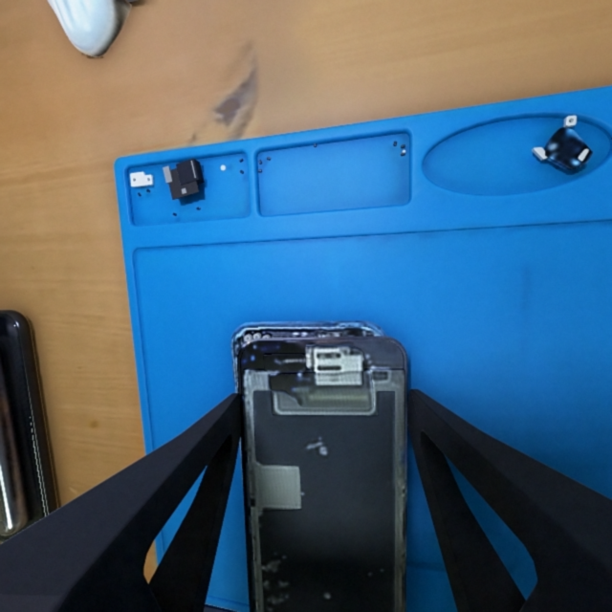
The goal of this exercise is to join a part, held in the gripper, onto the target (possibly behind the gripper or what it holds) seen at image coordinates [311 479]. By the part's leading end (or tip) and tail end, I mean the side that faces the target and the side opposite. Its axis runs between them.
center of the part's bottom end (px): [323, 502]
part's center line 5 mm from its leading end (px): [323, 512]
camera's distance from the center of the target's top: 14.7 cm
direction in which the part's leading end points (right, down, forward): [0.07, -0.11, 0.99]
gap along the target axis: 7.6 mm
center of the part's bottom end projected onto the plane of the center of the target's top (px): [326, 488]

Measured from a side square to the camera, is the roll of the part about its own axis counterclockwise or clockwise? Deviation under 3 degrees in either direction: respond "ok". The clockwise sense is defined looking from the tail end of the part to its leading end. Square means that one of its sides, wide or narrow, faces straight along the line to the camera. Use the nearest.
ok

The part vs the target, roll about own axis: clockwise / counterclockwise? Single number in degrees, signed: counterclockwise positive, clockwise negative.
-1

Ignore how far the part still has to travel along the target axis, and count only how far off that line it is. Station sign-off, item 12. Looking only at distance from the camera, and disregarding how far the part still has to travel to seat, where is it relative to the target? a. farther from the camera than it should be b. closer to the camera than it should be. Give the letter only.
a

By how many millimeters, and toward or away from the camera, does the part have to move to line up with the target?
2.0 mm toward the camera.

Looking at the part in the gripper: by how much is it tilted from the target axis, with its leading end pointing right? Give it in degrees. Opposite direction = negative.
-8

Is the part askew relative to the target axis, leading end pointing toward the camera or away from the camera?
away
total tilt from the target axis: 8 degrees
